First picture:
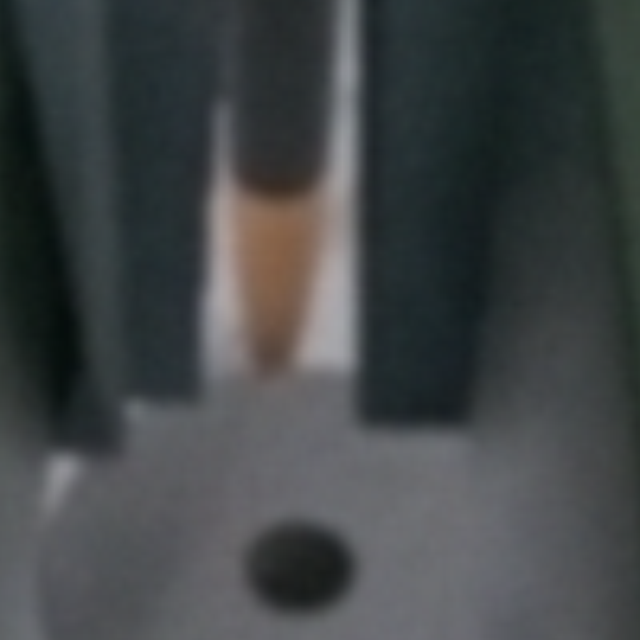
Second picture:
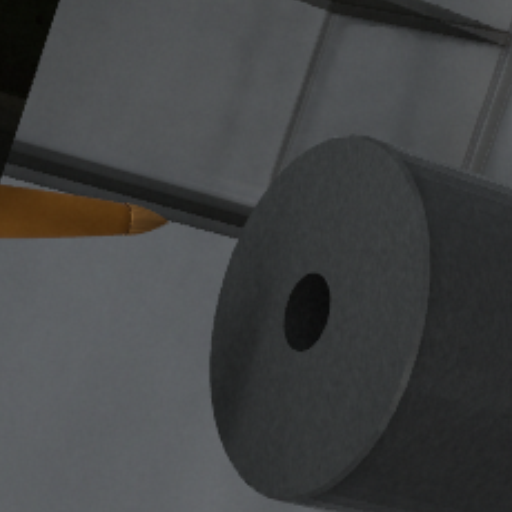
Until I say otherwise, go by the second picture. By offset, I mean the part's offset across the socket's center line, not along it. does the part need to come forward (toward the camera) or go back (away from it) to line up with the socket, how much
forward, 5.6 mm
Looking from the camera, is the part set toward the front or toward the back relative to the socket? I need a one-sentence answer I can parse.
It is set toward the back.
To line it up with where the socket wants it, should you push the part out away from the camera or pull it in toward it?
Pull in
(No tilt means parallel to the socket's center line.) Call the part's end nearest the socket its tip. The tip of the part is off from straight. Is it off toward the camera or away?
away
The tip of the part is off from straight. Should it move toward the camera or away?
toward
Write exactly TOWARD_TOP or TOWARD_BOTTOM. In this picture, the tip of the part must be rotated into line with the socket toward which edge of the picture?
TOWARD_BOTTOM
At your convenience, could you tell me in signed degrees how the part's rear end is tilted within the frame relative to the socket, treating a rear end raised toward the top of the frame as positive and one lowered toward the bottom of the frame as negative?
-11°
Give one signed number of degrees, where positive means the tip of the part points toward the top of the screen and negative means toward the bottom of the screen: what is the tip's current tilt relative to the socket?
11
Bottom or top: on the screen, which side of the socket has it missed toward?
top
